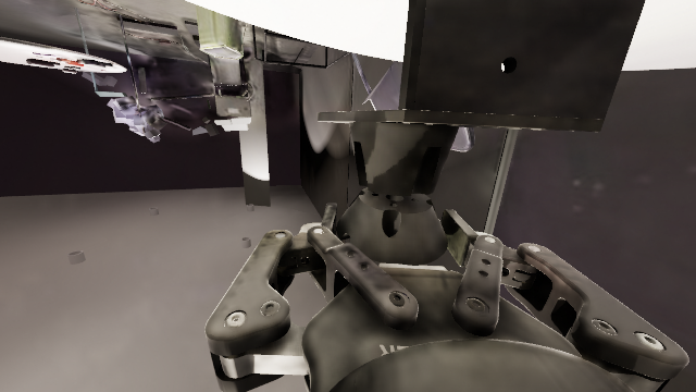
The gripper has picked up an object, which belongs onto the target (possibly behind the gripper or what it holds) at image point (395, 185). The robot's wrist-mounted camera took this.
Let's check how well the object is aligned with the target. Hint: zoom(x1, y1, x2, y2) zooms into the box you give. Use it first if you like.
zoom(300, 130, 440, 270)
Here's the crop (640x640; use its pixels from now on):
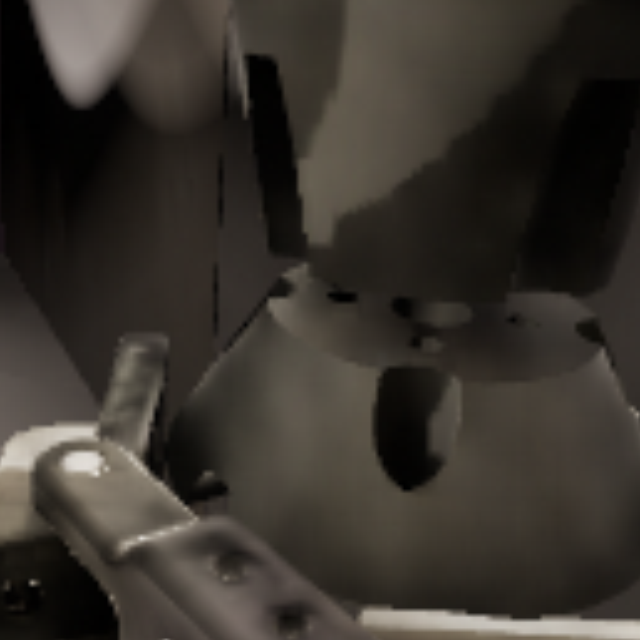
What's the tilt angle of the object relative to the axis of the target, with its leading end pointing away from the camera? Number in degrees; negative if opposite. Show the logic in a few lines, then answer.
Leading end at (431,308)
20 mm back along its center line: (414,431)
If it were straight, that would be at (417,437)
The difference has a component of 5.0 px farther from the camera
At about 2.65 px/mm, that's 5.0 / 2.65 = 1.9 mm
Its back end leans asin(1.9 / 20) = 5° that way, so its leading end points closer to the camera
So: -5
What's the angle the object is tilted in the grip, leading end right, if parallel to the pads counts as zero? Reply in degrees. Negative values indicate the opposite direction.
0
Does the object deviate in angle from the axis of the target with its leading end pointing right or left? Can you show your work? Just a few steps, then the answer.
Leading end at (431,308)
20 mm back along its center line: (414,431)
If it were straight, that would be at (417,437)
The difference has a component of 3.8 px left
At about 6.85 px/mm, that's 3.8 / 6.85 = 0.6 mm
Its back end leans asin(0.6 / 20) = 2° that way, so its leading end points right
So: Right
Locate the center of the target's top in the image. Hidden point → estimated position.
(434,255)
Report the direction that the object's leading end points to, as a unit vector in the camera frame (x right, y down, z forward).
[0.05, -0.92, -0.38]
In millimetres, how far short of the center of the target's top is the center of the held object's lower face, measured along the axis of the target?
7.7 mm
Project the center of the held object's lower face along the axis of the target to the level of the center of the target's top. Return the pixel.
(437,256)
